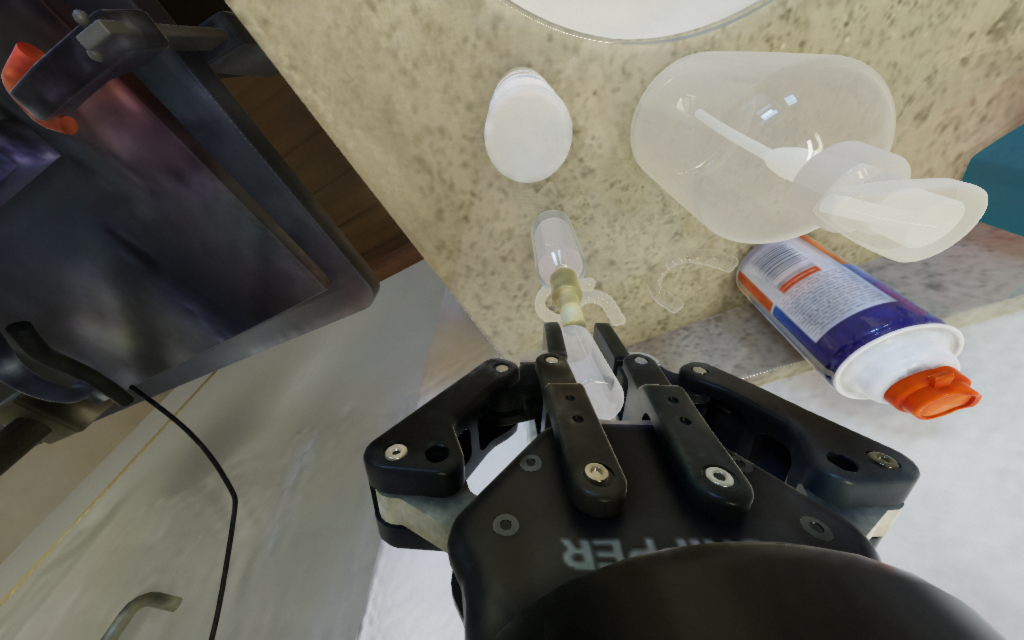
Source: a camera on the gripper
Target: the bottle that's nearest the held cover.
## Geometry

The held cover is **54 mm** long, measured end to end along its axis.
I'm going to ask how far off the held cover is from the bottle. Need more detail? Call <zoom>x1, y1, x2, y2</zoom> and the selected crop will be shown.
<zoom>500, 280, 640, 420</zoom>
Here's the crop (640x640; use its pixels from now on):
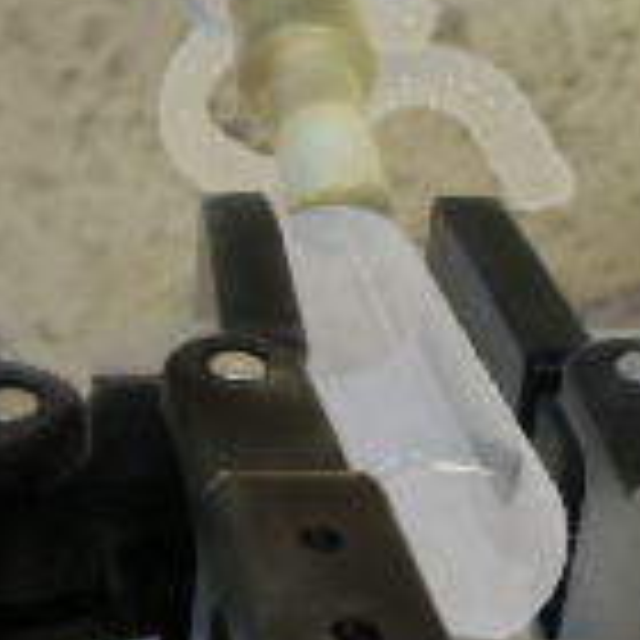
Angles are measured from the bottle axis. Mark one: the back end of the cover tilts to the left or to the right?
right
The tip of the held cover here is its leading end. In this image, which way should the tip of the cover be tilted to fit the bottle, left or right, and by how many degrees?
Right, 5 degrees
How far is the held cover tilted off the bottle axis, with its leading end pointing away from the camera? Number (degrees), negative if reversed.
+20
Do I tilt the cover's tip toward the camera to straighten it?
Yes.
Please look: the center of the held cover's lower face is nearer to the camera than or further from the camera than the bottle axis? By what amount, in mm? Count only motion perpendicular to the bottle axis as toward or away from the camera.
Further, 2.1 mm
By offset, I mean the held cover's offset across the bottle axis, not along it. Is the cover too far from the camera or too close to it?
Too far from the camera, by 2.1 mm.
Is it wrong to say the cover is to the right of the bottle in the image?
Yes
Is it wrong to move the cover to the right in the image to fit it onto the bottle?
No
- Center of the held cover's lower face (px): (330, 293)
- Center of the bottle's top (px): (341, 221)
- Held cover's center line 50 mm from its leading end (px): (433, 522)
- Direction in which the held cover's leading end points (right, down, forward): [0.00, -0.31, 0.95]
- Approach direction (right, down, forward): [0.00, -0.62, 0.78]
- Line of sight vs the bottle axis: 41°
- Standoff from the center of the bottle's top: 9.3 mm
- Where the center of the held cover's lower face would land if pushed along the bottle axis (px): (319, 240)
